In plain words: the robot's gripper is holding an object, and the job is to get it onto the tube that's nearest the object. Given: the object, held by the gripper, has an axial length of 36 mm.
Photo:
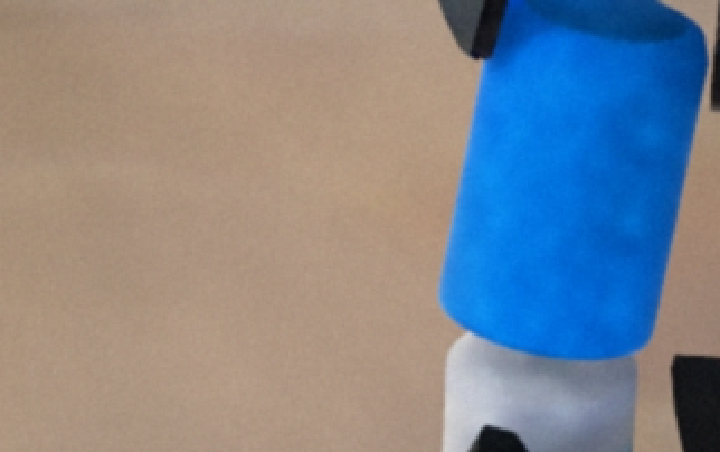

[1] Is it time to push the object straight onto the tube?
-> No. Swing the object's tail end 8 deg left and 8 deg toward the camera, pivoting on its lower end. Then slide it straight on.

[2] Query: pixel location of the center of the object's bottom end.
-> (545, 313)

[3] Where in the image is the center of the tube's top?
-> (542, 358)

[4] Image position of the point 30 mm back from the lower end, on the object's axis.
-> (595, 63)

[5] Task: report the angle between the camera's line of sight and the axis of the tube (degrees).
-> 59 deg

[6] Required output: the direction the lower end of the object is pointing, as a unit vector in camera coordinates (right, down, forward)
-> [-0.17, 0.88, 0.44]

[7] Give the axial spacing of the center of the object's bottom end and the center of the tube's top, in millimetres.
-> 6.0 mm

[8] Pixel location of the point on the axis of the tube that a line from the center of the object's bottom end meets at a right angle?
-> (544, 312)

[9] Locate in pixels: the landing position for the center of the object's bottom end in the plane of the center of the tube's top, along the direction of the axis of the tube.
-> (543, 359)
